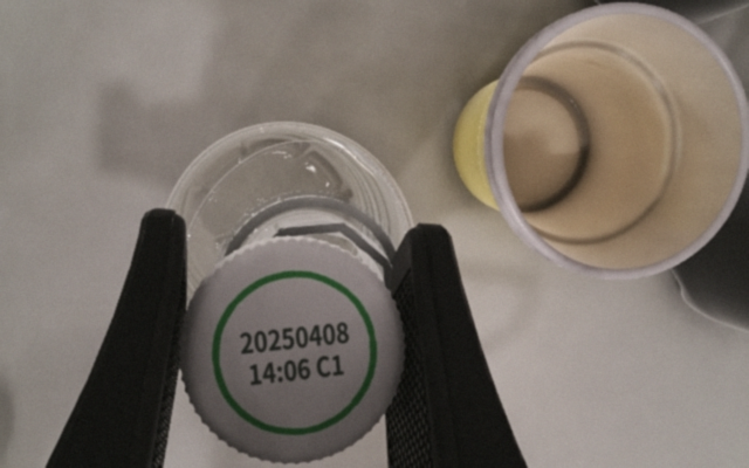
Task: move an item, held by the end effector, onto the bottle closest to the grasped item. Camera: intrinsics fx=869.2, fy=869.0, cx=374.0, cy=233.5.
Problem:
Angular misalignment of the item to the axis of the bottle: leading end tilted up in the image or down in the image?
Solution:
Down
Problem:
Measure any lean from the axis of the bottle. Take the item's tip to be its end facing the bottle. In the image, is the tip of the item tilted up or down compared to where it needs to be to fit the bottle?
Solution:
down
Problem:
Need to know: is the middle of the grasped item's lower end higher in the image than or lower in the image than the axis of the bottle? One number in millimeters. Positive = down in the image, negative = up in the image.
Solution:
+5.0
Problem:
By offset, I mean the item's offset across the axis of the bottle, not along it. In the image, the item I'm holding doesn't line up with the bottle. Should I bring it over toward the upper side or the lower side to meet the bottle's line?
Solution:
upper
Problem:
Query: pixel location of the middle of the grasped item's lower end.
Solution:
(288, 339)
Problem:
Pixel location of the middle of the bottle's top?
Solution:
(319, 302)
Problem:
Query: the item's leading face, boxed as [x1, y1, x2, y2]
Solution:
[182, 235, 389, 442]
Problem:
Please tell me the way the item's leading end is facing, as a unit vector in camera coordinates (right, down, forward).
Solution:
[-0.17, -0.01, 0.99]
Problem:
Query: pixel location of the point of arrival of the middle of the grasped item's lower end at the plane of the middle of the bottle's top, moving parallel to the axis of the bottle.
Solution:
(286, 335)
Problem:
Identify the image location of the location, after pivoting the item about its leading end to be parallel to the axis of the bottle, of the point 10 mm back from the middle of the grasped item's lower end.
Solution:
(293, 354)
